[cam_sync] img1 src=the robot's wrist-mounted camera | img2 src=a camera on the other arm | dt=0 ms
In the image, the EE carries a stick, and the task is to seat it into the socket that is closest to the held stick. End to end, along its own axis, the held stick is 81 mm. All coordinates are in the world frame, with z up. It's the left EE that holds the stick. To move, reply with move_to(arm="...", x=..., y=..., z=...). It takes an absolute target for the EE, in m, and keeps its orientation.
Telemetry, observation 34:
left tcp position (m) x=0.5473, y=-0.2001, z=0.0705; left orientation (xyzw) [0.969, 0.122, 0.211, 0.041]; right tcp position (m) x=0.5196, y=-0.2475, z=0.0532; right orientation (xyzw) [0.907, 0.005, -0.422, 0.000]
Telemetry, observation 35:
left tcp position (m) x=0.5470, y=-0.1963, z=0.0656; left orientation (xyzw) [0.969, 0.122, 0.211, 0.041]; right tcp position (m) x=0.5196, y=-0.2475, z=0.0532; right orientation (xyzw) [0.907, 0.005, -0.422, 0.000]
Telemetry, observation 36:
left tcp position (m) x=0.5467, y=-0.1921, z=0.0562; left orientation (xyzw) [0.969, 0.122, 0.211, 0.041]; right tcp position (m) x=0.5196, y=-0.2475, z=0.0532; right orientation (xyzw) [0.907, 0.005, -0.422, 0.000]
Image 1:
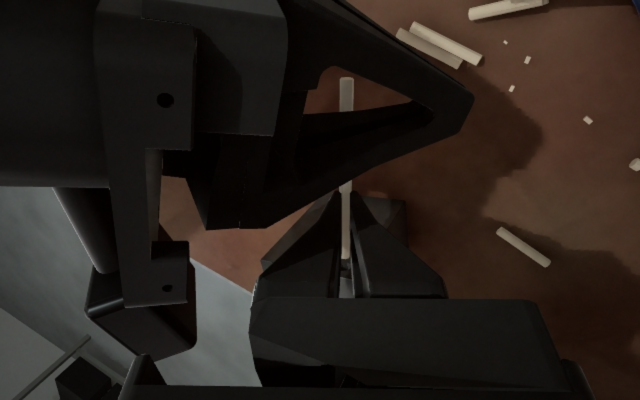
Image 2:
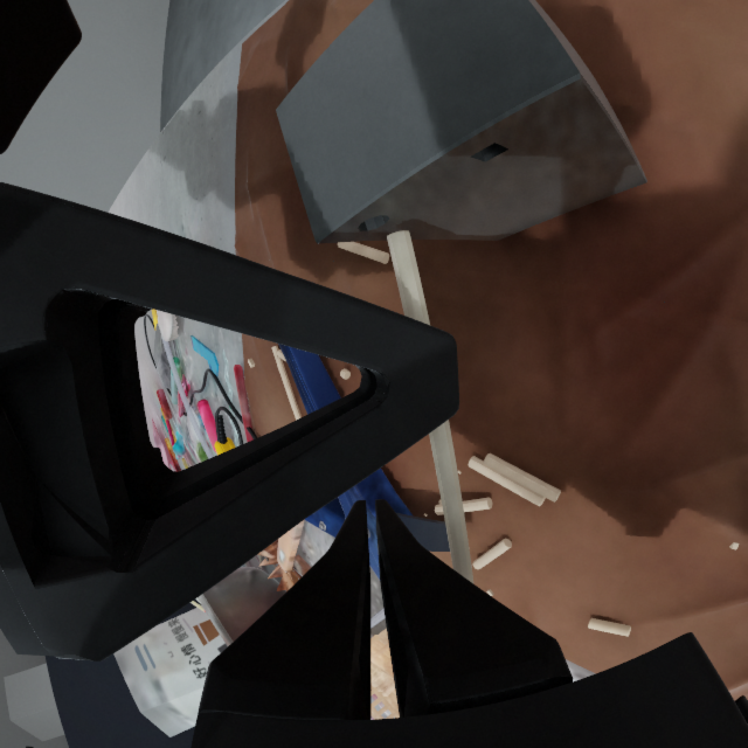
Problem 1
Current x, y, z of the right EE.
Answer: x=0.5196, y=-0.2475, z=0.0532

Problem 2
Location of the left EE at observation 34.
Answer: x=0.5473, y=-0.2001, z=0.0705
